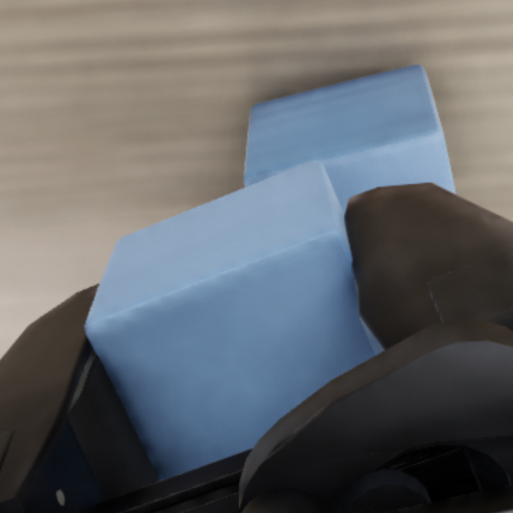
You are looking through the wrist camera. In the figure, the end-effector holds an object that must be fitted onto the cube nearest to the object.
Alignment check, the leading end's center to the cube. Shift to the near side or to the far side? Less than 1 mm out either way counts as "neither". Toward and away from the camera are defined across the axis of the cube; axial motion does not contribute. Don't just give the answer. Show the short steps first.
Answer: Leading end at (257, 293), cube at (361, 240)
Gap along the axis ≈ 19.4 mm
Pushed straight on, it lands at (259, 221)
Its miss has a component of 23.1 px to the near side
Scale that way ≈ 5.87 px/mm
Offset = 23.1 / 5.87 = 3.9 mm
Answer: far side
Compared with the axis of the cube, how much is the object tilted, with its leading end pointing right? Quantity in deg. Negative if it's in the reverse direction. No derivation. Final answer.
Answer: -2
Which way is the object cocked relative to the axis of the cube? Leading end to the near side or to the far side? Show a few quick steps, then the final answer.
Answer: If it were straight, the object would be seen about 33° from end-on
It's seen about 23° from end-on
Its back end leans 33 - 23 = 10° to the near side, so its leading end points to the far side
Answer: far side
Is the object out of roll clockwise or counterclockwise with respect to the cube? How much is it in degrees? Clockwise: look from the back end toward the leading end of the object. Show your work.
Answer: Across its leading end, its midline runs from (156, 332) to (361, 252)
Matched to the cube, that would run from (150, 317) to (367, 268)
So it's rolled about 9° counterclockwise
Answer: 9 deg counterclockwise
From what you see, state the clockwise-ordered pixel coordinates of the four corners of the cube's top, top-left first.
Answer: (240, 176), (443, 131), (479, 301), (288, 337)
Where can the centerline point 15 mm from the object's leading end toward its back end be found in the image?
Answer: (256, 342)
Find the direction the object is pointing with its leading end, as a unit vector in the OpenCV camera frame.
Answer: [0.07, -0.23, 0.97]
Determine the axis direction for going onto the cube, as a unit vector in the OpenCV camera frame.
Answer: [0.08, -0.40, 0.91]
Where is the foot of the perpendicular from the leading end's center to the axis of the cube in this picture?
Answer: (372, 314)
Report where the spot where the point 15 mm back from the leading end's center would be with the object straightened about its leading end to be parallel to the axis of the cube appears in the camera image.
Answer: (254, 363)
